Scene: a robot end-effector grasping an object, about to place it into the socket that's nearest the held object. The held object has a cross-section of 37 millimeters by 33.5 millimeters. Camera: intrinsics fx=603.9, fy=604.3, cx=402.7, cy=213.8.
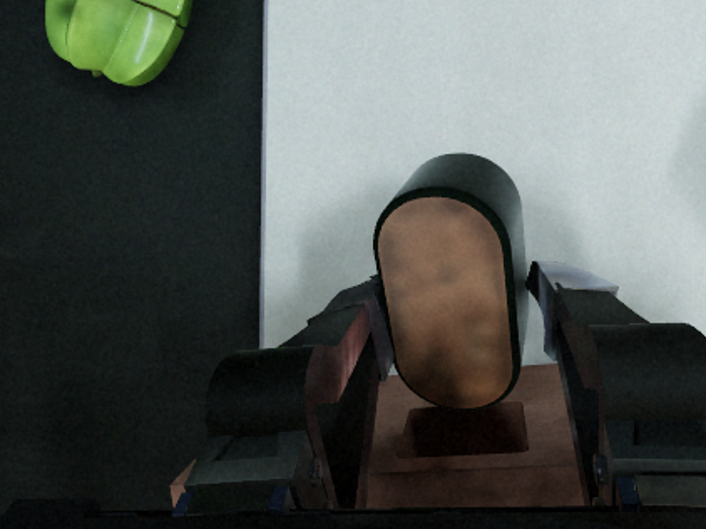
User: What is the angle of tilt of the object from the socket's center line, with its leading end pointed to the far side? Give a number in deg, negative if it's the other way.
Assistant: 16
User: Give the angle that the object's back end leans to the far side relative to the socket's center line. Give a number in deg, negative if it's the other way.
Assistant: -16
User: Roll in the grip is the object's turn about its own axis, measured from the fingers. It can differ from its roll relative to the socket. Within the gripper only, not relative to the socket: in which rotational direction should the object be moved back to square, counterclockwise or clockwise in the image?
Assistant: Counterclockwise
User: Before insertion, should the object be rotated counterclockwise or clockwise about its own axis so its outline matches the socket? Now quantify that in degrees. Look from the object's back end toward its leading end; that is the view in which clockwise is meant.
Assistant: counterclockwise, 10 deg
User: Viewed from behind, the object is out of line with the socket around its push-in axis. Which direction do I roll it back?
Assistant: Counterclockwise
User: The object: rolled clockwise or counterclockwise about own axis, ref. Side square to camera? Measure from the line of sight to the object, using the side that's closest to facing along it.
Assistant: clockwise
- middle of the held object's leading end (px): [469, 377]
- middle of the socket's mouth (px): [463, 427]
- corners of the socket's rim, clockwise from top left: [410, 408], [522, 401], [529, 452], [394, 459]
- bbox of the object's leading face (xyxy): [433, 346, 501, 415]
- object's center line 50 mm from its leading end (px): [451, 231]
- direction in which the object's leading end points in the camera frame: [0.14, 0.93, 0.35]
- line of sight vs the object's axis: 54 deg
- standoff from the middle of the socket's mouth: 16.0 mm
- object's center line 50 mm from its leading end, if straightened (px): [450, 219]
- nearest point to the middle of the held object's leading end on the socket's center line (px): [457, 379]
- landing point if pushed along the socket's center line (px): [475, 426]
